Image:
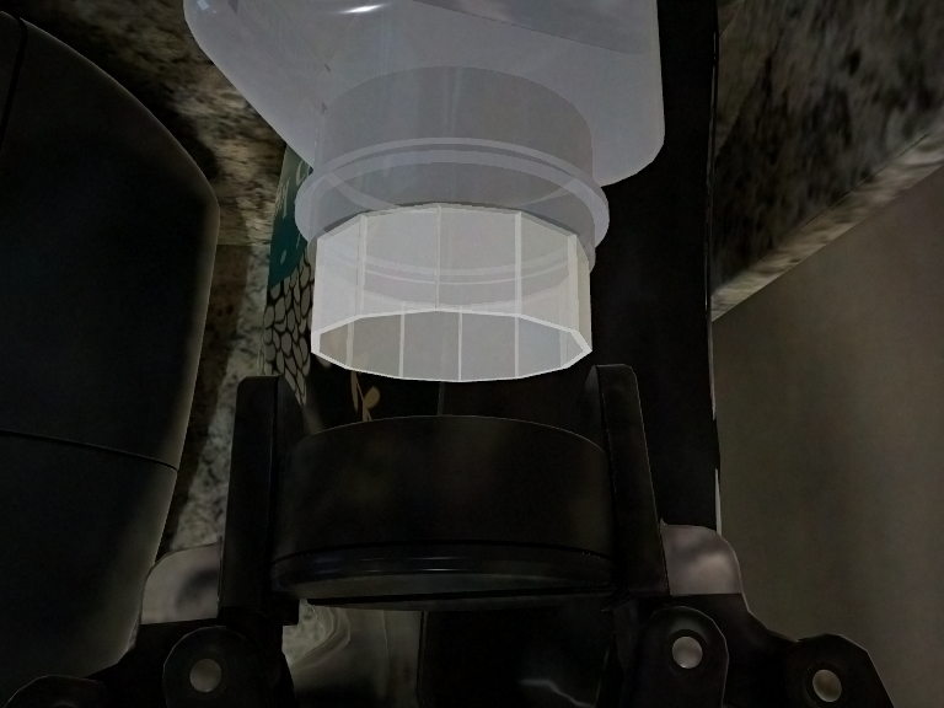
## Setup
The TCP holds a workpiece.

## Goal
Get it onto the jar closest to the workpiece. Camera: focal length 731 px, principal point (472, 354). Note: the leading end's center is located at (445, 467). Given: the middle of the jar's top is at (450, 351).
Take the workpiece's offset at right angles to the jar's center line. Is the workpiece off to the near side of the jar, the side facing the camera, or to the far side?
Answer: far

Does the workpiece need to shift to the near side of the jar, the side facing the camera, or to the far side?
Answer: near

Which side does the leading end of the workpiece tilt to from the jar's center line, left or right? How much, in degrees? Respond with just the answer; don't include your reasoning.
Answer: 1° left

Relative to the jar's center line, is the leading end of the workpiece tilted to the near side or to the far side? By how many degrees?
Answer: 10° to the far side

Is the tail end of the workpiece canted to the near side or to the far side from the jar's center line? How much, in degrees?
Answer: 10° to the near side

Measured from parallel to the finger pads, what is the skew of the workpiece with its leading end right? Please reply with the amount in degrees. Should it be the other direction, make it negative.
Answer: 3
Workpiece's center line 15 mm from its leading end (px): (445, 560)
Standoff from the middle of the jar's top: 18.9 mm
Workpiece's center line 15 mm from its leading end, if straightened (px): (444, 561)
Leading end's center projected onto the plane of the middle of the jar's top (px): (447, 356)
